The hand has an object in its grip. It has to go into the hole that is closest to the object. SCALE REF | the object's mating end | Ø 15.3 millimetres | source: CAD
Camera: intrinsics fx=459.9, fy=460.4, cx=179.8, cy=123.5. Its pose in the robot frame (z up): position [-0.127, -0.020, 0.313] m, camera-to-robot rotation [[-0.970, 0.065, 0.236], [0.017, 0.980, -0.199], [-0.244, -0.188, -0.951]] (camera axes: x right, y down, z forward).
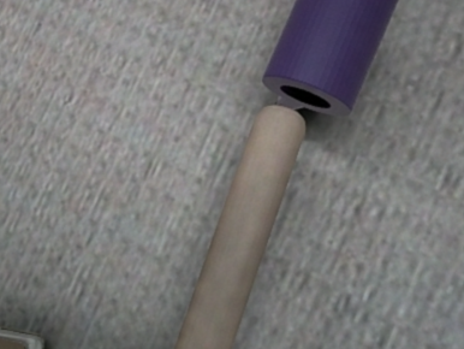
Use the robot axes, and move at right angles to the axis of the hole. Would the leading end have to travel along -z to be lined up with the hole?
Yes
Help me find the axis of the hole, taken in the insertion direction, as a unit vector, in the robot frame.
[-0.43, -0.90, 0.00]
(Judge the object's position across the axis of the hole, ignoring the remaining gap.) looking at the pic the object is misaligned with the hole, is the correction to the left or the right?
to the right
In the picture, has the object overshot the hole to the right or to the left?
It has overshot to the left.
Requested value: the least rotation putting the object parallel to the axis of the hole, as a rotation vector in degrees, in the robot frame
[-1, 0, -5]
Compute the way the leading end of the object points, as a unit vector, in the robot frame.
[-0.35, -0.94, -0.02]
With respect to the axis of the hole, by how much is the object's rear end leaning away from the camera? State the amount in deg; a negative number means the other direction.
-1.6
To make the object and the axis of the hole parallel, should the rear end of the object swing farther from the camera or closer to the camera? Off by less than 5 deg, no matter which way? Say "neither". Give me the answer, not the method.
neither
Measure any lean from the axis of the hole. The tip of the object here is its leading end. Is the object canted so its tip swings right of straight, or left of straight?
Left
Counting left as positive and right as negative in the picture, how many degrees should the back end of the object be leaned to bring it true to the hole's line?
5.0°
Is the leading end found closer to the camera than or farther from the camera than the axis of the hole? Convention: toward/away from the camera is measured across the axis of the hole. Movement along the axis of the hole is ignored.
Closer
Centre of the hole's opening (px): (305, 97)
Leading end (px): (285, 110)
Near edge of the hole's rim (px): (307, 91)
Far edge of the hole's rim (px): (302, 102)
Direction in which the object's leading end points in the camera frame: [0.33, -0.94, 0.12]
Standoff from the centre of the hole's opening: 7.7 mm
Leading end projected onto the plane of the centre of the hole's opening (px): (295, 86)
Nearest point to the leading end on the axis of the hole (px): (295, 119)
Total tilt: 5.2 deg
